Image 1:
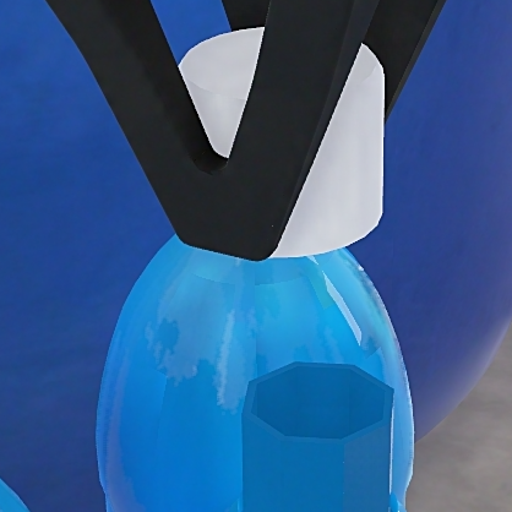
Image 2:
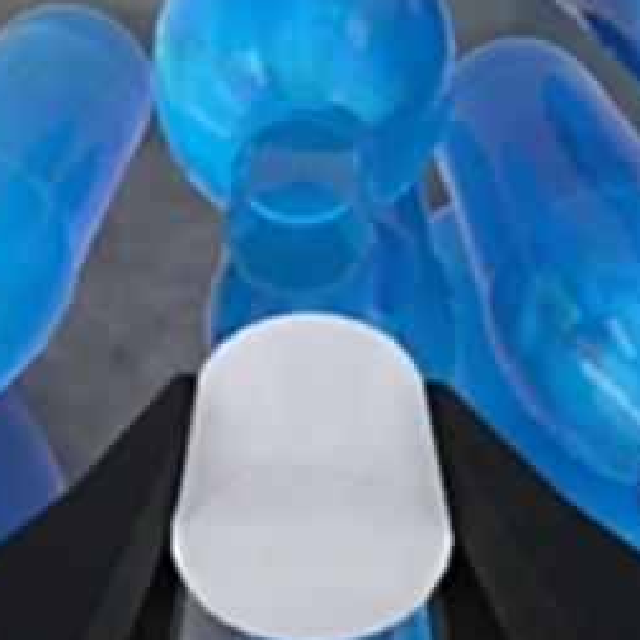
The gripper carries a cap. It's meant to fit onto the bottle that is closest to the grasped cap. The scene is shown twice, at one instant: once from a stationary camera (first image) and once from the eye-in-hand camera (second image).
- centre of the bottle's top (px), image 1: [318, 401]
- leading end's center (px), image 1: [280, 209]
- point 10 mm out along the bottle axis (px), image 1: [319, 347]
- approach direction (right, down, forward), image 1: [0.02, 0.89, 0.46]
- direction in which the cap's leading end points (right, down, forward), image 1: [0.03, 0.88, 0.47]
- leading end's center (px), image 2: [309, 406]
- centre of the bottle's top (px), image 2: [298, 238]
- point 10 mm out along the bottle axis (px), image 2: [297, 271]
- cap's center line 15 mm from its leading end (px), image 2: [310, 495]
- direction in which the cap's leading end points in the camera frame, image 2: [0.01, -0.46, 0.89]
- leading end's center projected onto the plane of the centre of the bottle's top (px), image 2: [310, 267]
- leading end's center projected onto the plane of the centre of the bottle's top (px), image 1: [281, 399]
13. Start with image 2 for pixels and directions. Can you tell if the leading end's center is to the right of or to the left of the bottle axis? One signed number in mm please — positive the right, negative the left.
2.0
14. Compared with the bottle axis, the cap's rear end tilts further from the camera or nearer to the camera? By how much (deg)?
0 degrees
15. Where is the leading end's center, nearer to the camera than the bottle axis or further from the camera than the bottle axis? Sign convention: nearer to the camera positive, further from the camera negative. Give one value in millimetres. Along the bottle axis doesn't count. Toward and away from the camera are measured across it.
-5.6
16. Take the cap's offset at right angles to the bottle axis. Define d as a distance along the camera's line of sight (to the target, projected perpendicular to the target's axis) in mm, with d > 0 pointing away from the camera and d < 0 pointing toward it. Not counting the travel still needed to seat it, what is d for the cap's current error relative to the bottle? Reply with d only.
5.6
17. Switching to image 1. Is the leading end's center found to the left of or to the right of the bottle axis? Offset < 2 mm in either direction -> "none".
left
